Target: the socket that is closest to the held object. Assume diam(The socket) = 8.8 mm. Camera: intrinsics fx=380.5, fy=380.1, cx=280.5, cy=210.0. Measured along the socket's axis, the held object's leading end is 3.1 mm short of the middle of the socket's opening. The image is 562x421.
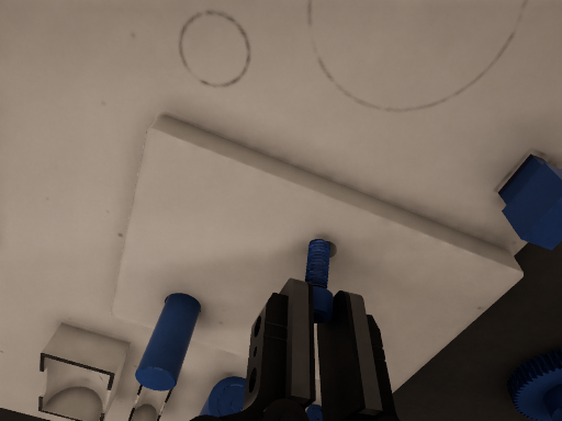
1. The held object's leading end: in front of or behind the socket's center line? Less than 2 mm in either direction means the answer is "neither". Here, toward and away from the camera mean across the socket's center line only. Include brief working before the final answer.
Leading end at (319, 244), socket at (325, 250)
Gap along the axis ≈ 3.1 mm
Pushed straight in, it lands at (319, 238)
Its miss has a component of 11.2 px toward the viewer
Scale that way ≈ 1.99 px/mm
Offset = 11.2 / 1.99 = 5.6 mm
Final answer: in front
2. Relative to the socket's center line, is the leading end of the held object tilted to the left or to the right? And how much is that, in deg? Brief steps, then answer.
Leading end at (319, 244)
20 mm back along its center line: (315, 292)
If it were straight, that would be at (319, 282)
The difference has a component of 4.8 px to the left
At about 2.96 px/mm, that's 4.8 / 2.96 = 1.6 mm
Its back end leans asin(1.6 / 20) = 5° that way, so its leading end points to the right
Final answer: right, 5°
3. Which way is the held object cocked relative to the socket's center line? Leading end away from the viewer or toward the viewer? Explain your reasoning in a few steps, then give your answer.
If it were straight, the held object would be seen about 40° from end-on
It's seen about 57° from end-on
Its back end leans 57 - 40 = 17° away from the viewer, so its leading end points toward the viewer
Final answer: toward
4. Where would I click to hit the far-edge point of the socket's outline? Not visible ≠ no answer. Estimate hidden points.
(325, 258)
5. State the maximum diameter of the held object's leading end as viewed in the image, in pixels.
22 px
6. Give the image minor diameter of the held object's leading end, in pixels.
12 px
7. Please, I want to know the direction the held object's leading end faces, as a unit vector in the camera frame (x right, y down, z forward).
[0.14, -0.79, 0.60]
